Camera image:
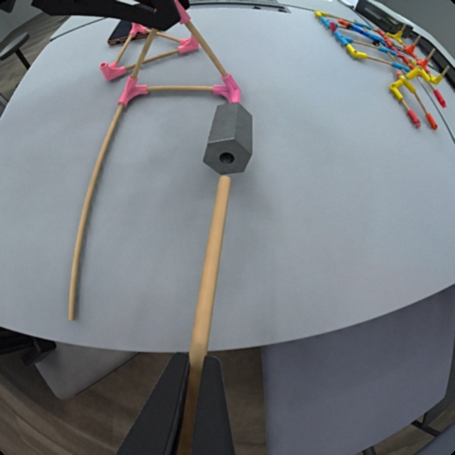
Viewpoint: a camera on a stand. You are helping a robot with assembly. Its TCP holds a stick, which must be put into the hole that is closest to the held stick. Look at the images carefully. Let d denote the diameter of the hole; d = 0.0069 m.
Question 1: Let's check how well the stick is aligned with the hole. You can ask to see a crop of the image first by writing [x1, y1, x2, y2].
[160, 100, 290, 230]
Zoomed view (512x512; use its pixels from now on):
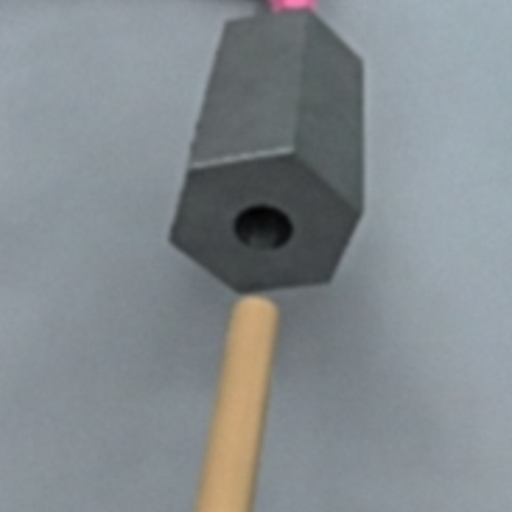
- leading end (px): x=256, y=312
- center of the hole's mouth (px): x=263, y=228
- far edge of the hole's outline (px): x=260, y=250
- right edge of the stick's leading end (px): x=280, y=315
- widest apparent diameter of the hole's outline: 60 px
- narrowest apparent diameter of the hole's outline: 45 px
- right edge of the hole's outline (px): x=293, y=232
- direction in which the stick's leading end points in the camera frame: [0.11, -0.84, 0.52]
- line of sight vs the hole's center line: 41 degrees
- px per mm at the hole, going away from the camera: 6.6
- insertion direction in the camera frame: [0.08, -0.85, 0.52]
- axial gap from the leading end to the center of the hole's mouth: 16.5 mm
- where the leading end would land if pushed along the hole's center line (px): x=269, y=208
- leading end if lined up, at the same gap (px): x=250, y=332
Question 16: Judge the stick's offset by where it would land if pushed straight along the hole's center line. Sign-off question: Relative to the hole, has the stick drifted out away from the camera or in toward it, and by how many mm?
In toward the camera, 3.1 mm
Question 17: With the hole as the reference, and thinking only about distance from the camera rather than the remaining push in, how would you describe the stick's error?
Closer to the camera than the target
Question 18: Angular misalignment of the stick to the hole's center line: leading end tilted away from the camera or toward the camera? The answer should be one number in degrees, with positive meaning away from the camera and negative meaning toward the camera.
0
